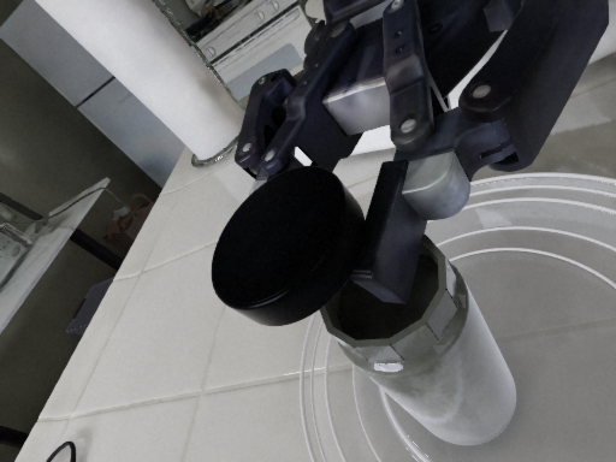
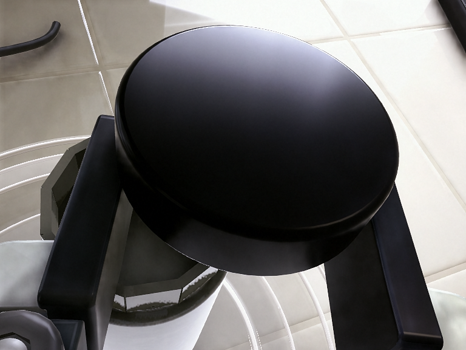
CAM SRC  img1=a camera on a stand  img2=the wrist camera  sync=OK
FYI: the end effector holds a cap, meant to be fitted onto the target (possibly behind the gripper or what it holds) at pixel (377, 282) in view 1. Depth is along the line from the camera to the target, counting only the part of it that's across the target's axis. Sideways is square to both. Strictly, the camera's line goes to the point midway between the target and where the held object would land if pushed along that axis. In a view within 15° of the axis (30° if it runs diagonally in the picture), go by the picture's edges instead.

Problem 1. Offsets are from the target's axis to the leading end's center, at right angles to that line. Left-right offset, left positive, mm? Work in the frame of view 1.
12 mm
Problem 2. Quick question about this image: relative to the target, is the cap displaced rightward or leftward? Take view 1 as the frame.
It's displaced leftward.
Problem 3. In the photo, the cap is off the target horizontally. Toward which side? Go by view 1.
The left side
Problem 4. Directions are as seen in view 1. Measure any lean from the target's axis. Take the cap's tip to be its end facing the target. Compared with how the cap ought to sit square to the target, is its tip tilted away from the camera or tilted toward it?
Away from the camera
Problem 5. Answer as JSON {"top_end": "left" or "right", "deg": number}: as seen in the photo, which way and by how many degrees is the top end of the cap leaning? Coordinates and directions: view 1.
{"top_end": "left", "deg": 5}
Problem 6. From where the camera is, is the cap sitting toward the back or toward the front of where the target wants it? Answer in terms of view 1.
back
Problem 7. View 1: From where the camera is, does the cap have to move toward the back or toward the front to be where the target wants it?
front
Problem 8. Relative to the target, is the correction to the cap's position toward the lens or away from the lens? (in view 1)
Toward the lens
